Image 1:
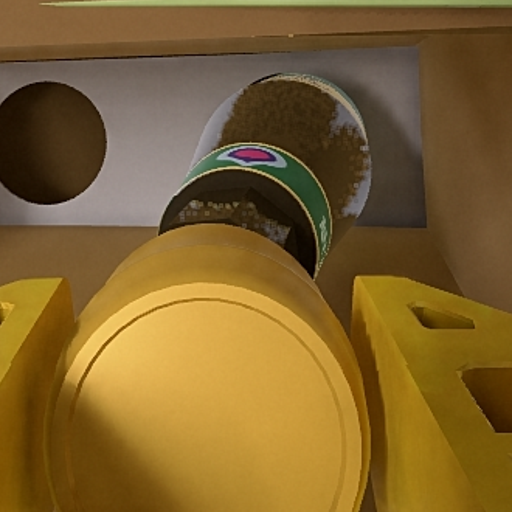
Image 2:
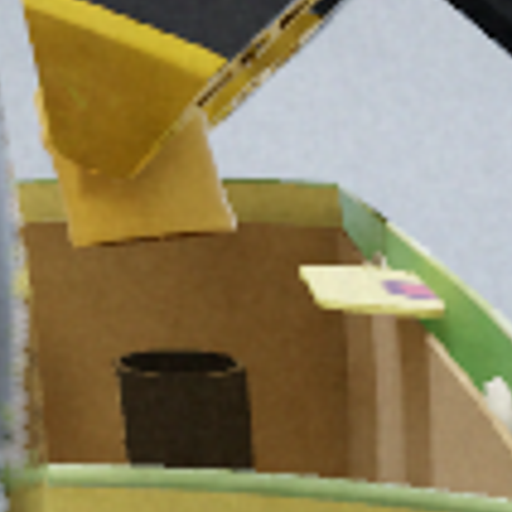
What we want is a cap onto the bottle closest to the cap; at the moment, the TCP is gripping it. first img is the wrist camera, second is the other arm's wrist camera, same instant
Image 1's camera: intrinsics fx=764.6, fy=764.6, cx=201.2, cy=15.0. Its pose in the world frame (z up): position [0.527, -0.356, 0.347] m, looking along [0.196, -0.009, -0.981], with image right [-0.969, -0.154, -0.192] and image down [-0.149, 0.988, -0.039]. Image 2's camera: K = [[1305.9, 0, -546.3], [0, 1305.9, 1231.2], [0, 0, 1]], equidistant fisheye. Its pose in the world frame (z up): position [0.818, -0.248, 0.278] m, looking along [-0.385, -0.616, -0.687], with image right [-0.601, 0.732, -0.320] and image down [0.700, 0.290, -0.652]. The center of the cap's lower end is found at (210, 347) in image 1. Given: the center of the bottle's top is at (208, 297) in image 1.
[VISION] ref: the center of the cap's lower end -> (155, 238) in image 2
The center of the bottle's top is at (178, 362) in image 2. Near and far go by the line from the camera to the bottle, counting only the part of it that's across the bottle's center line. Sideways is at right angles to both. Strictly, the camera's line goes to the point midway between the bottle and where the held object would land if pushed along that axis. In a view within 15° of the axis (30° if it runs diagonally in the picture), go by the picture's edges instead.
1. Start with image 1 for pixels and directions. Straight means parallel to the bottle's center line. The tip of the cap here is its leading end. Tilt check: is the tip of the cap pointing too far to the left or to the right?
left
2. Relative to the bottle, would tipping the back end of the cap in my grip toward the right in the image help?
No
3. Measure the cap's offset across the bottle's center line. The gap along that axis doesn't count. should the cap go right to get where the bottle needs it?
no
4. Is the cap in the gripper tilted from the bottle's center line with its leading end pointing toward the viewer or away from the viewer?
away
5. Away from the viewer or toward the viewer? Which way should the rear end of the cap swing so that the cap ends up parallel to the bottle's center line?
away
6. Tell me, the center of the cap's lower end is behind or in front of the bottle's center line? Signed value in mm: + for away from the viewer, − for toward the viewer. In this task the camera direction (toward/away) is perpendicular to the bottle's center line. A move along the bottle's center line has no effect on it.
-3.7
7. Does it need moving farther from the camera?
Yes.
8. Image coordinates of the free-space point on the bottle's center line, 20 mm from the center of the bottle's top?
(183, 341)
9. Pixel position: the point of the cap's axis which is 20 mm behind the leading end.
(208, 396)
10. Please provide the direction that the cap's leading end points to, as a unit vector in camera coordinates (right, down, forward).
[0.03, 0.16, 0.99]
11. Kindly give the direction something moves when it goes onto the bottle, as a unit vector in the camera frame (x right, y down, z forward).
[0.19, 0.04, 0.98]
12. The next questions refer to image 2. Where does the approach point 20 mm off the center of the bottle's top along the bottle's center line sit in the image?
(165, 267)
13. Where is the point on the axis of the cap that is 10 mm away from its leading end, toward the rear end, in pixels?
(142, 191)
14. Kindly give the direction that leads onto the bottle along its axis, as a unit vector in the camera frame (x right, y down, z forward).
[0.32, 0.65, 0.69]
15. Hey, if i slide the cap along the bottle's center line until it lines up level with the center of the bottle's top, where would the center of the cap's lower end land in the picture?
(172, 356)
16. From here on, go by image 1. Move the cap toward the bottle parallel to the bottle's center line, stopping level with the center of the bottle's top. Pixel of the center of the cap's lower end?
(237, 290)
